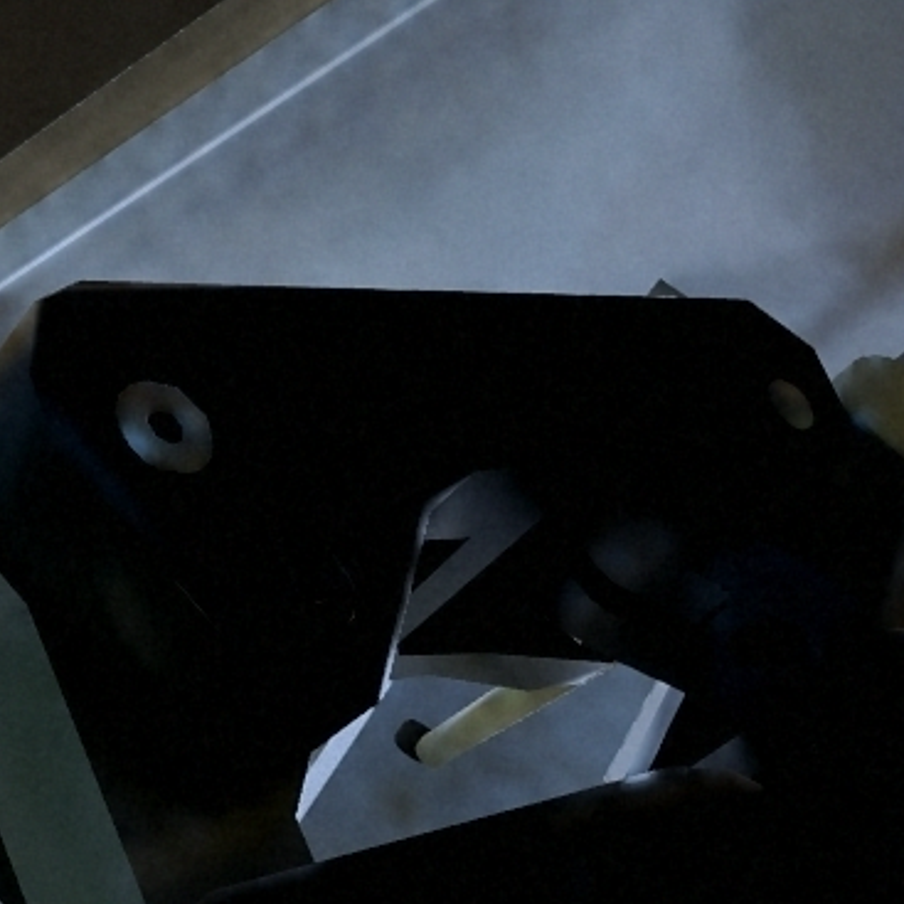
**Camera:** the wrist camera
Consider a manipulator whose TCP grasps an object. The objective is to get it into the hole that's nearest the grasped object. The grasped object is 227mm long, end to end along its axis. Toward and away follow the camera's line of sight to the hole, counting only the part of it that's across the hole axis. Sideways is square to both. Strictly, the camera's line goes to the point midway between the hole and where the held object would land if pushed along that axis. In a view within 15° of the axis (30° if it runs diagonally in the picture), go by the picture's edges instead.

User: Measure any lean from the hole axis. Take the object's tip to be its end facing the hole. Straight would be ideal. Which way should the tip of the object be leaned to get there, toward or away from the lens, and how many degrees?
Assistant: Toward the lens, 5.7°
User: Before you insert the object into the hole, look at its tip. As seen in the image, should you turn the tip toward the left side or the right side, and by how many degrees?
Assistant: The right side, 9.6 degrees
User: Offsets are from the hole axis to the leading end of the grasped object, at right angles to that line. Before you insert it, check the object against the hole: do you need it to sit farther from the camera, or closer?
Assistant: Farther
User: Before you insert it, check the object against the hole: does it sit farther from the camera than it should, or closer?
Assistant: Closer
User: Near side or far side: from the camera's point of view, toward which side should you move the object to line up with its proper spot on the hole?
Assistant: Far side
